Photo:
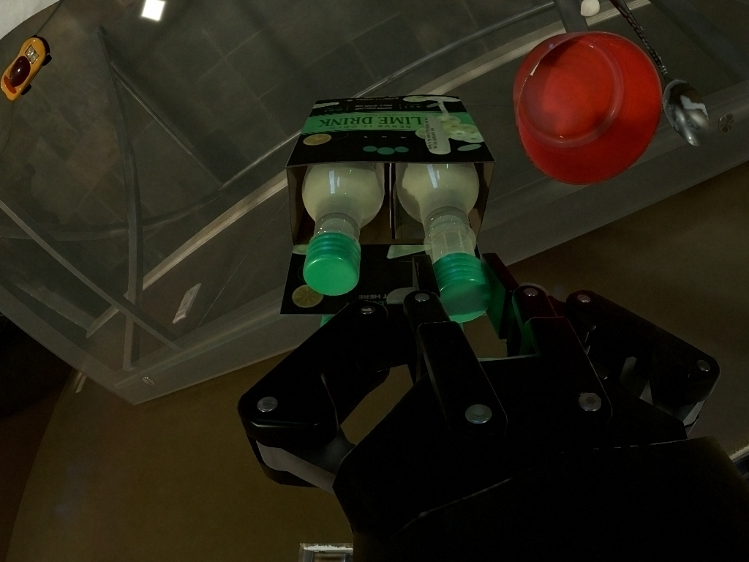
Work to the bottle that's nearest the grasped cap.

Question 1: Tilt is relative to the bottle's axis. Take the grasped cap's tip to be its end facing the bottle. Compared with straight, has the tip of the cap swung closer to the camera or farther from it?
farther
